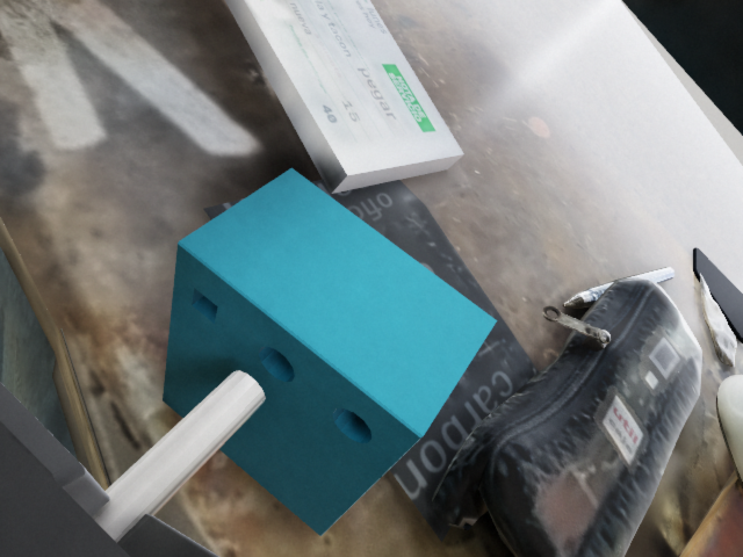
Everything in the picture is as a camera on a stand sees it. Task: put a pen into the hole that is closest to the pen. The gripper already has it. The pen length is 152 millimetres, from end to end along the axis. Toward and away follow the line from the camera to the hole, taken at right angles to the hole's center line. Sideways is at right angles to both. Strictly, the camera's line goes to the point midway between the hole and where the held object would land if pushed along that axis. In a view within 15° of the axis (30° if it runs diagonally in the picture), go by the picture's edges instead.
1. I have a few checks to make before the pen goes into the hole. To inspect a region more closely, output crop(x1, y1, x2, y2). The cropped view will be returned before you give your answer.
crop(100, 310, 310, 520)
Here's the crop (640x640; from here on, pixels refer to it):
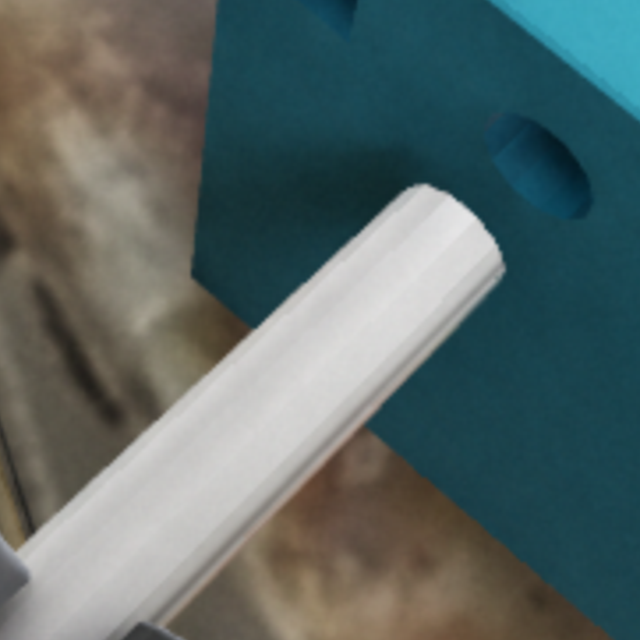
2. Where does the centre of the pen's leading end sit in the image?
[454, 235]
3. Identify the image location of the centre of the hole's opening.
[537, 166]
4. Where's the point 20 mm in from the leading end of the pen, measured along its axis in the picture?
[257, 427]
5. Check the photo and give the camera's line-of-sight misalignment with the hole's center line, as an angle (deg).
62
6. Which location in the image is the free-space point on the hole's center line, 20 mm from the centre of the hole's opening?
[357, 347]
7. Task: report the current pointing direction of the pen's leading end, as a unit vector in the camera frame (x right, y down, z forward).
[0.54, -0.54, 0.65]
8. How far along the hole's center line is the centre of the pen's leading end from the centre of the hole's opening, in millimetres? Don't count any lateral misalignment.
8 mm
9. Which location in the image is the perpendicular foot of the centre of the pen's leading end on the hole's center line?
[473, 230]
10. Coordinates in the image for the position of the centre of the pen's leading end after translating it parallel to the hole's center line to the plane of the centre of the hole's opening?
[517, 172]
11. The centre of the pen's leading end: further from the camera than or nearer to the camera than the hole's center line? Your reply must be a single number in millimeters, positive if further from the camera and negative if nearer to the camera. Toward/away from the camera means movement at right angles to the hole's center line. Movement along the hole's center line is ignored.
3
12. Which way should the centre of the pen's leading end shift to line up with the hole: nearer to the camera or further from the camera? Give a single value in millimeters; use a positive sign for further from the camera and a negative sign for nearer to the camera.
-3
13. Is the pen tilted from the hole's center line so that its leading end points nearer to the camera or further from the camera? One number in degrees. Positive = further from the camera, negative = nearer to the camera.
-1
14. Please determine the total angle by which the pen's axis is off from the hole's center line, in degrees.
1
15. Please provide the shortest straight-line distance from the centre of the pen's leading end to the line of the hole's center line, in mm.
3
